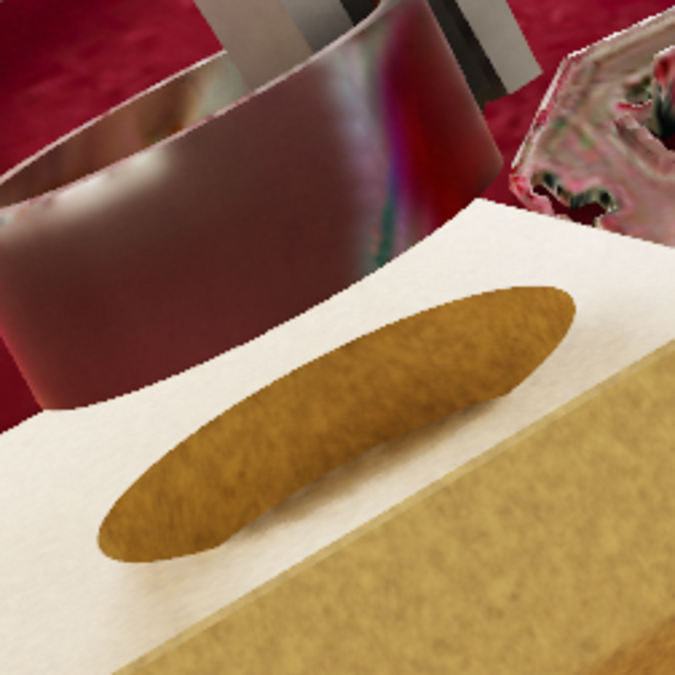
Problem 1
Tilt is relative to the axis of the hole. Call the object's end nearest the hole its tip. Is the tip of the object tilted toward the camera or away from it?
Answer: toward
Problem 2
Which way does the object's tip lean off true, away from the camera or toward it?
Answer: Toward
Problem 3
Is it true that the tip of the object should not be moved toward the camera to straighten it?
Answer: Yes
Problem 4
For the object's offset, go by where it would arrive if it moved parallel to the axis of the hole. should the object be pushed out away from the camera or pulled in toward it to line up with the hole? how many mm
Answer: pushed out away from the camera, 2.6 mm
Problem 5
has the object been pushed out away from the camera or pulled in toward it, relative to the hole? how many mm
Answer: pulled in toward the camera, 2.6 mm
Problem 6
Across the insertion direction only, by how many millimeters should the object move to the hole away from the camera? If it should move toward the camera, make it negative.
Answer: +2.6 mm
